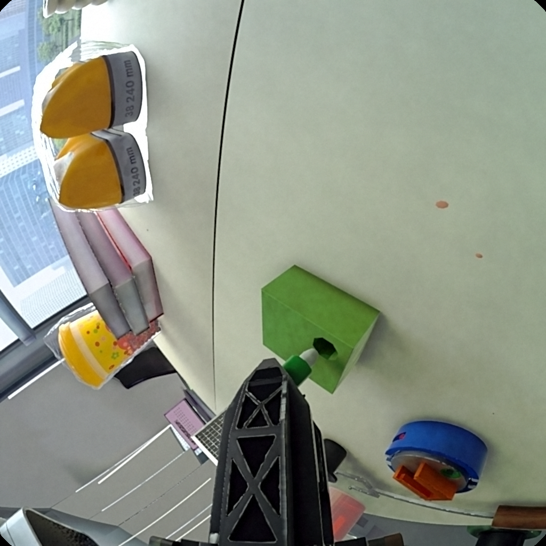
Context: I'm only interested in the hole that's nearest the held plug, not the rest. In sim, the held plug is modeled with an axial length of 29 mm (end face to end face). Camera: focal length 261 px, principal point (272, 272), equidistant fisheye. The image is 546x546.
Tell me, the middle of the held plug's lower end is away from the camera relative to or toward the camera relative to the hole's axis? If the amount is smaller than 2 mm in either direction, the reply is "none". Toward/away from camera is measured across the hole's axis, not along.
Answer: Away
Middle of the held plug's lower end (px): (314, 352)
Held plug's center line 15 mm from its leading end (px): (292, 373)
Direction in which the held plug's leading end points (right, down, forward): [0.70, -0.47, 0.54]
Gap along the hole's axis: 3.0 mm
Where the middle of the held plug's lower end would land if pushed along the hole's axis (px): (318, 348)
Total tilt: 2.6°
